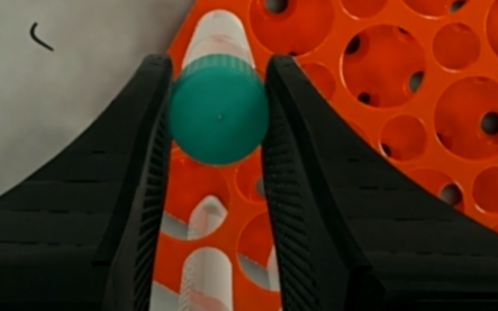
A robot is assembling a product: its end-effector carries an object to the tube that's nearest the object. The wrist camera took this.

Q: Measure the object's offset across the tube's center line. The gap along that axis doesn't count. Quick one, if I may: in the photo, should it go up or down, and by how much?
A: Up, 6 mm
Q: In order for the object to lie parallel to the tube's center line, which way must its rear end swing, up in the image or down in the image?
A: up
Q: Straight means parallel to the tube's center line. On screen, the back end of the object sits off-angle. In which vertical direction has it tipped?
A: Down
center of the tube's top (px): (218, 71)
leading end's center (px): (218, 100)
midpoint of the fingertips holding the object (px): (218, 85)
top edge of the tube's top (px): (218, 34)
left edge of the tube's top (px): (181, 71)
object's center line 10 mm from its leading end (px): (218, 116)
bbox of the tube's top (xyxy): [181, 34, 255, 107]
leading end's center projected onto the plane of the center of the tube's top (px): (218, 97)
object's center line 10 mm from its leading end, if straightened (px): (218, 113)
